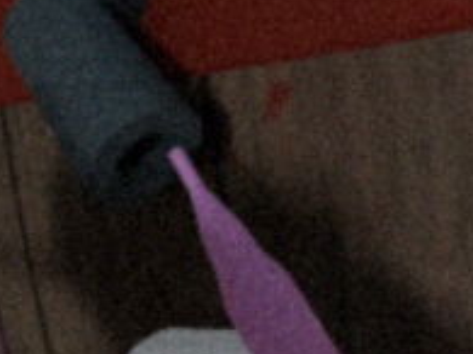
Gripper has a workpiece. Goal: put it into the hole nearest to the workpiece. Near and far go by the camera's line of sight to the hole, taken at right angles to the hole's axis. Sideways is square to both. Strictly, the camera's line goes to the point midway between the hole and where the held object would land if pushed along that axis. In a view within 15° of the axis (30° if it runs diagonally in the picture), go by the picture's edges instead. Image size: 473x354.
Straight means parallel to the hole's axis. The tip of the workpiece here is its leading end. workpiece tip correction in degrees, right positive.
-7
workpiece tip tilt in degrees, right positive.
7
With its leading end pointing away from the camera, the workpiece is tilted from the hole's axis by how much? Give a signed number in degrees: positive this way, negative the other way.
0
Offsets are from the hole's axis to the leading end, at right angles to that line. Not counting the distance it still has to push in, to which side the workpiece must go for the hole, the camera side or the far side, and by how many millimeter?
To the far side, 2 mm.
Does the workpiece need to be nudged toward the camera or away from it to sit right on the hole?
Away from it
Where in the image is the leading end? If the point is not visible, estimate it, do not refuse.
(175, 152)
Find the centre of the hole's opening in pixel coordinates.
(146, 158)
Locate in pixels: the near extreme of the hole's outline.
(133, 142)
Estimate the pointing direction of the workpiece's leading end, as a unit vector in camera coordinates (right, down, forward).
[-0.41, -0.62, 0.67]
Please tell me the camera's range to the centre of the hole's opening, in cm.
11.0 cm
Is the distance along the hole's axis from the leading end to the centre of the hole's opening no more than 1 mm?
No
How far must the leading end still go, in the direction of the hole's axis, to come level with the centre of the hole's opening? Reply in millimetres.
4 mm
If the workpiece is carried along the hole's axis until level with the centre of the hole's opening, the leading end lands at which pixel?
(163, 136)
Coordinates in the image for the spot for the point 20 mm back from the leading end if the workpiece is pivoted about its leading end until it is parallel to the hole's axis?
(239, 233)
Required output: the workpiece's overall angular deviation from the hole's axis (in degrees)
7°
